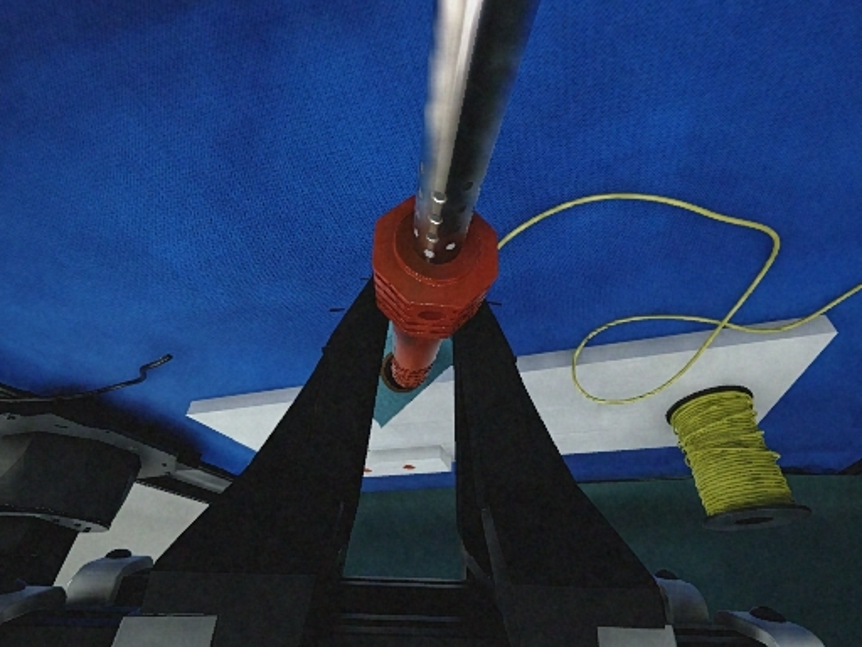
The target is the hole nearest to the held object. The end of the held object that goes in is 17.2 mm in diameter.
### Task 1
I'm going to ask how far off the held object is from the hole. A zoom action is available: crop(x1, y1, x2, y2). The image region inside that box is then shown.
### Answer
crop(330, 290, 500, 460)
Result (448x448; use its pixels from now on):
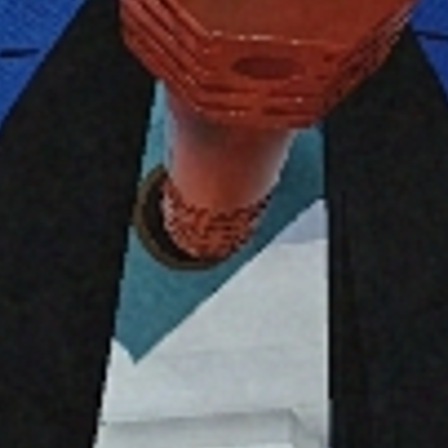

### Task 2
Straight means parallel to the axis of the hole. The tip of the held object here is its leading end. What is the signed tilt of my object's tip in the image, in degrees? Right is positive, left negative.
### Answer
-2.2°

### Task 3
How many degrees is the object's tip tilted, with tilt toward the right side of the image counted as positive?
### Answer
-2.2°

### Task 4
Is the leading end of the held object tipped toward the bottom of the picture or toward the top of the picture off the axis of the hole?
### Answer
Down

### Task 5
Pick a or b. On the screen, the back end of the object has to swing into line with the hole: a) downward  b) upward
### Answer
a
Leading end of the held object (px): [211, 212]
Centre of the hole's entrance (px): [191, 212]
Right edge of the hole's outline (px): [240, 212]
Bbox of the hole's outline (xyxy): [143, 164, 240, 261]
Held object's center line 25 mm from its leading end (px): [219, 175]
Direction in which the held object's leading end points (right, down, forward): [-0.10, 0.34, 0.94]
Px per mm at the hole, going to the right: 5.5
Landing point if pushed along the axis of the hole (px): [210, 216]
